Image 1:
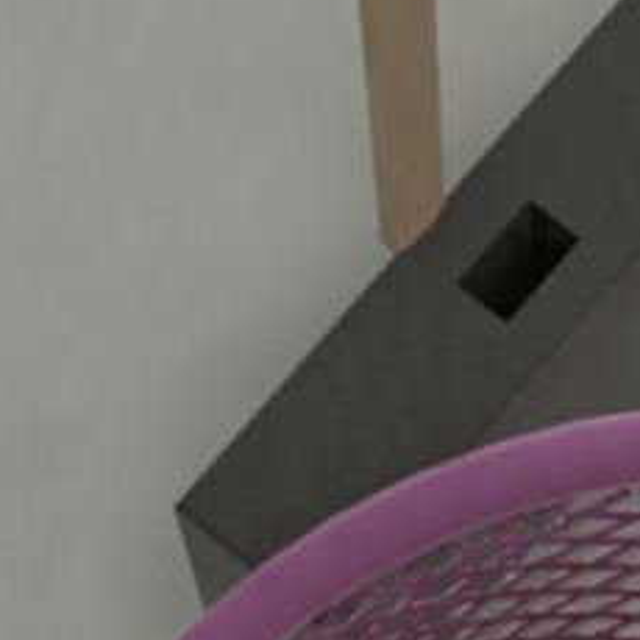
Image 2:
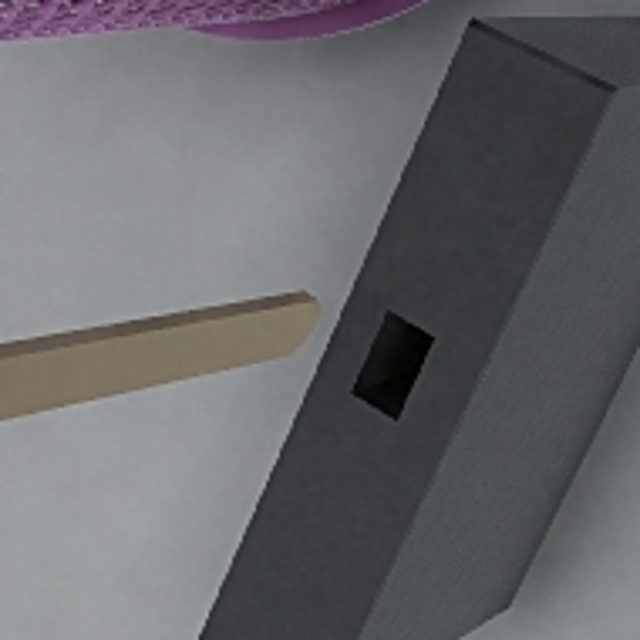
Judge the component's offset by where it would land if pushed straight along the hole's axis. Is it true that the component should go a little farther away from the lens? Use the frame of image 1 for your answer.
Yes
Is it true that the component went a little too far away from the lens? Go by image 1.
No
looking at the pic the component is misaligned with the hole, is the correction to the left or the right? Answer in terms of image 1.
to the right
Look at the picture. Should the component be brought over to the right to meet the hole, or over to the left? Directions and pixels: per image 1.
right
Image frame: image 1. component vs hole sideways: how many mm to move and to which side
6.9 mm, right
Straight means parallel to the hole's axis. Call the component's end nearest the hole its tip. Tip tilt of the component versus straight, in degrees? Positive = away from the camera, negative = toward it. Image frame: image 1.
+2°
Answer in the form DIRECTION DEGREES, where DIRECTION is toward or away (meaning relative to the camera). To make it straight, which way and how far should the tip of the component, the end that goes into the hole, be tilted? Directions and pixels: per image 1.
toward 2
